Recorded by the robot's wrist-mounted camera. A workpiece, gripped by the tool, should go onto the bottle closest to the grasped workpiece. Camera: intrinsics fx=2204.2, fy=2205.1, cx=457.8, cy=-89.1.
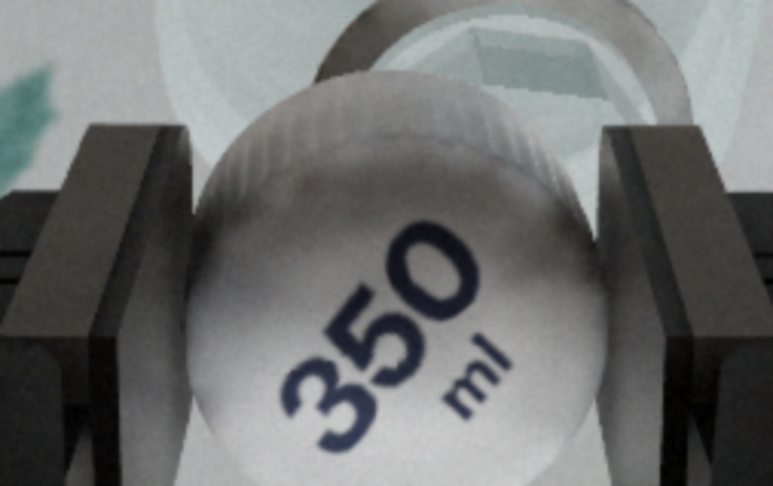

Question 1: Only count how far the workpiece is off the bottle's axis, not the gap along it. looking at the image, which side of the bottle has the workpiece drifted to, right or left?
left
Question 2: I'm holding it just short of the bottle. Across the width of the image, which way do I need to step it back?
To the right.
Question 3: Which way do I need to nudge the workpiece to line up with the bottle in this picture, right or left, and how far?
Right, 10 mm
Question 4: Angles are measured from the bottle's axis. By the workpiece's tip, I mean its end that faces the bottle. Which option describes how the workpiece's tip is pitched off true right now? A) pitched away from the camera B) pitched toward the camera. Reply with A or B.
A
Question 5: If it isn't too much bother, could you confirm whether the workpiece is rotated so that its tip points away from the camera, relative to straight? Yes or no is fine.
Yes
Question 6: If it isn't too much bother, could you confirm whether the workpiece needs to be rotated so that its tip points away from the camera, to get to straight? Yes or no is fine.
No
